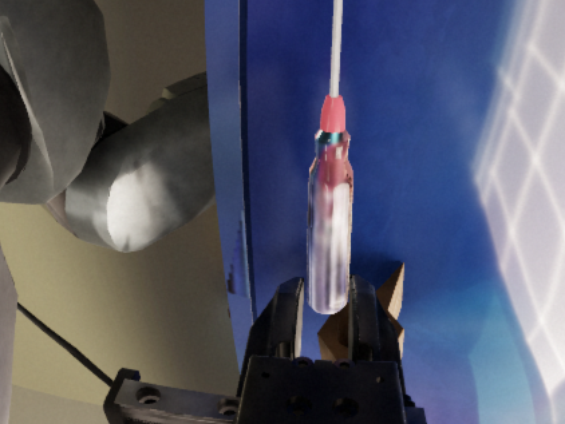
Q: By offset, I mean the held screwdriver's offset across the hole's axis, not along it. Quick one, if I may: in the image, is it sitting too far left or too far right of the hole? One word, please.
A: left
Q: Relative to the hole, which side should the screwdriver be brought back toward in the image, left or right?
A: Right
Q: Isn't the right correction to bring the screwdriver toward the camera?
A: Yes
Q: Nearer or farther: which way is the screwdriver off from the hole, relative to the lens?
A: Farther
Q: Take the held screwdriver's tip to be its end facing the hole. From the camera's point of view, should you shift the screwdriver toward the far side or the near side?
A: The near side
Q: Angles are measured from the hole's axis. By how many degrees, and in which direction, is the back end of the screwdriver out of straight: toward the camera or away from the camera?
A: 12°, away from the camera
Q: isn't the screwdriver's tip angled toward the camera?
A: yes
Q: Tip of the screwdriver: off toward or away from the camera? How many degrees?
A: Toward, 12°
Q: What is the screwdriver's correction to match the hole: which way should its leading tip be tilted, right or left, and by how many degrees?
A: Right, 5 degrees
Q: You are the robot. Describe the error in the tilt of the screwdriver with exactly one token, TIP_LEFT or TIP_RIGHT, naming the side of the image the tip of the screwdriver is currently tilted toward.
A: TIP_LEFT
